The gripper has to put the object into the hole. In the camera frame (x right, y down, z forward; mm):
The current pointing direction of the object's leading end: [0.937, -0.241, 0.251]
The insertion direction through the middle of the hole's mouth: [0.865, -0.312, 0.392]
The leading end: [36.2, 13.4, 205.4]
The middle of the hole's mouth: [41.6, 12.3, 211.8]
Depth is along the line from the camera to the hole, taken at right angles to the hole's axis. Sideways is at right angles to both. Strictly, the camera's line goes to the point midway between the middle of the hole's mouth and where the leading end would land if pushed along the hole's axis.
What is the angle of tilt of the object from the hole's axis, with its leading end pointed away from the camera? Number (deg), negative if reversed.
-8

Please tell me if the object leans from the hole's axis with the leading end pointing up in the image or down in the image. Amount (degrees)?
6° down

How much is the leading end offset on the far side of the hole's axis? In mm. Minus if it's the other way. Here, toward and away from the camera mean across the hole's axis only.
-3.8
